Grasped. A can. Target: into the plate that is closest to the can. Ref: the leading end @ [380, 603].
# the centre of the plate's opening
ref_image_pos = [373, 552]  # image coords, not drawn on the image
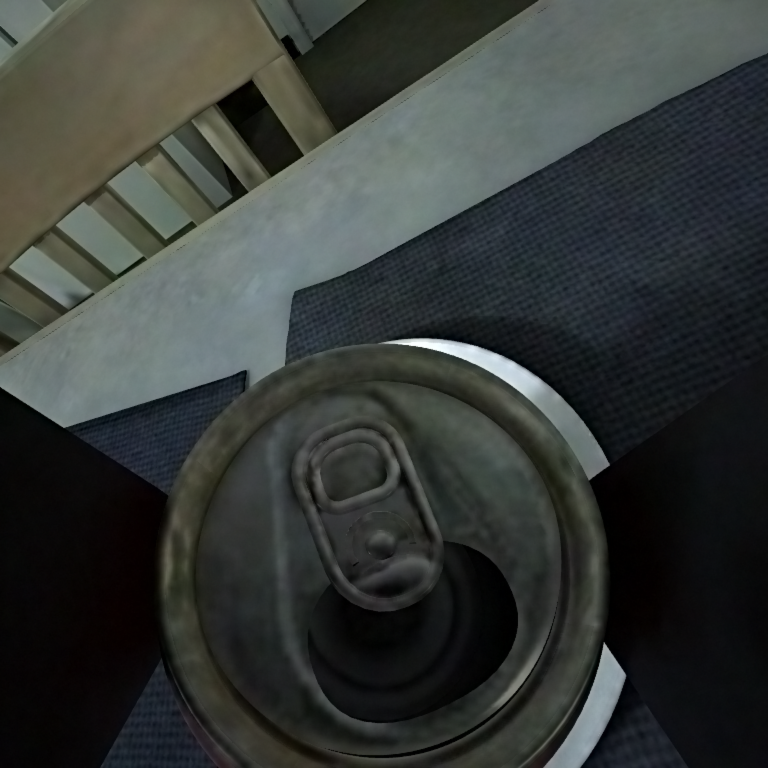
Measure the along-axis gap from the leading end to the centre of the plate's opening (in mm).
34.8
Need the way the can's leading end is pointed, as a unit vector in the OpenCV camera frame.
[-0.01, 0.44, 0.90]
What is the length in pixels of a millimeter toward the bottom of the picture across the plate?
2.5
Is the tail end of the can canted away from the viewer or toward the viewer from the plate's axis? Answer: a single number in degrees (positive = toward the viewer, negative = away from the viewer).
25
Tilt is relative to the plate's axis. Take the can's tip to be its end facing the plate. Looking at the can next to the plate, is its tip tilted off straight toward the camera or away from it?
Its tip is tilted off away from the camera.
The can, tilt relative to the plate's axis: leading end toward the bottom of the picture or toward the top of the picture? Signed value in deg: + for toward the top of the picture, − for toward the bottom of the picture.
-6
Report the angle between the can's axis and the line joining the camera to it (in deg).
3
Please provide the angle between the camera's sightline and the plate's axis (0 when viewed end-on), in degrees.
27
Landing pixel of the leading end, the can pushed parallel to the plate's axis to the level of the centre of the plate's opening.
[419, 607]
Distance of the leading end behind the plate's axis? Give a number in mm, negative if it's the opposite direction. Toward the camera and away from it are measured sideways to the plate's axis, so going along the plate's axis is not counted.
-24.3
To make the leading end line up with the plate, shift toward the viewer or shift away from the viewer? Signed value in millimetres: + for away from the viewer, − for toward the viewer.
24.3
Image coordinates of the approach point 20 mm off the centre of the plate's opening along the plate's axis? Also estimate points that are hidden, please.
[350, 545]
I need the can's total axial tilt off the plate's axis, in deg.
26
